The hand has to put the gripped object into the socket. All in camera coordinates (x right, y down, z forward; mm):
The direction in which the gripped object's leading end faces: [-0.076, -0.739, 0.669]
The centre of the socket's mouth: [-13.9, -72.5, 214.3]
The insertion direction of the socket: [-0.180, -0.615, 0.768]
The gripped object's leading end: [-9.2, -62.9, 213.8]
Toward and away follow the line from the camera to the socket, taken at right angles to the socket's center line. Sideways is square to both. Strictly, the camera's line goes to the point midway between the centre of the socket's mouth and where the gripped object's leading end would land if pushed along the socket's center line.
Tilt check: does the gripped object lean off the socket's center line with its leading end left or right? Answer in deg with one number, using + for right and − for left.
8

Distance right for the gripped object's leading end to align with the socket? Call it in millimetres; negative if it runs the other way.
-1.0

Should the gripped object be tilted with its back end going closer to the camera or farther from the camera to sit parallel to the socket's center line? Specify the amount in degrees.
Closer, 7 degrees

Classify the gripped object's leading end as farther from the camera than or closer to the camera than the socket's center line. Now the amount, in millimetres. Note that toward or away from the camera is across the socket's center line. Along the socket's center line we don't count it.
Farther, 7.9 mm
